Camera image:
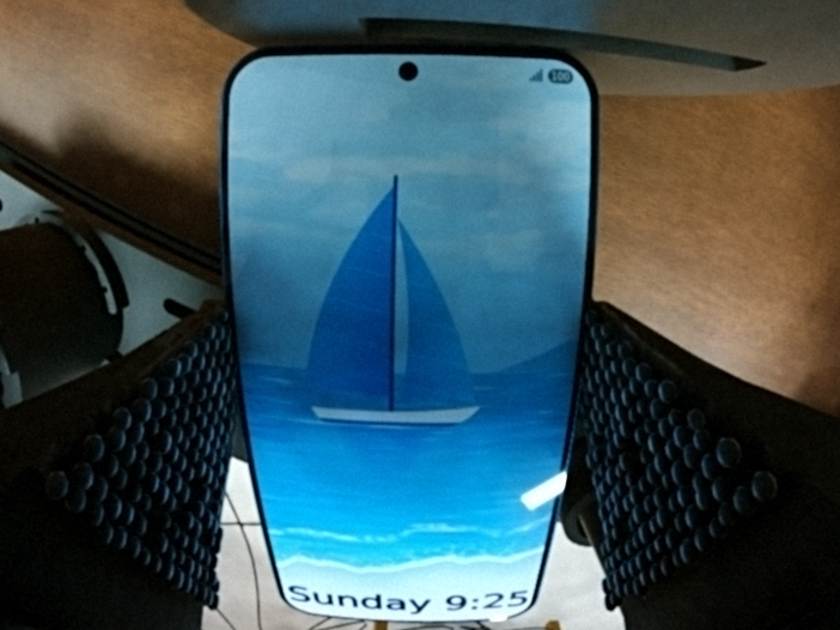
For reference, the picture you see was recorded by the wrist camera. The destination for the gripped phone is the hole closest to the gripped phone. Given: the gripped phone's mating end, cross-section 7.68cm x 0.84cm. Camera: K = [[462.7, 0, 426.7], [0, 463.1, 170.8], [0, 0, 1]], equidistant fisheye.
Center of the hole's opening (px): (584, 41)
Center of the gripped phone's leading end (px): (414, 45)
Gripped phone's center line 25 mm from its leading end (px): (410, 171)
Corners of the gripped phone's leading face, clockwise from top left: (254, 41), (577, 49), (564, 58), (267, 50)

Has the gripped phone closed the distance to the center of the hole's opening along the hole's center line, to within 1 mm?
Yes
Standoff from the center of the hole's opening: 0.7 mm
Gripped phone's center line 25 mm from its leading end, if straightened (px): (408, 171)
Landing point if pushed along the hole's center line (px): (415, 42)

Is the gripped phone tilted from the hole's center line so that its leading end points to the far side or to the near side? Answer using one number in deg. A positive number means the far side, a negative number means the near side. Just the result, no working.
0.5

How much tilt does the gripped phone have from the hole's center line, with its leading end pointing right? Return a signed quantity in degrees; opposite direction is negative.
-1.0

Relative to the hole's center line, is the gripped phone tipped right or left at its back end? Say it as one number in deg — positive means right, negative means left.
1.0

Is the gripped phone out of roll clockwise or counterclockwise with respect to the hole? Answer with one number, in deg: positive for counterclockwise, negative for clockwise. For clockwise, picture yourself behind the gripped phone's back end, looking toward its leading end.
-0.1

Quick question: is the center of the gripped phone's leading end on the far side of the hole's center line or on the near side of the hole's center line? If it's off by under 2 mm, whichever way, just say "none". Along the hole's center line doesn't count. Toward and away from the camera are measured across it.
Far side

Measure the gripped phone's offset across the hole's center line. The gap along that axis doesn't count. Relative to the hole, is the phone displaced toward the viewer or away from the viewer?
Away from the viewer
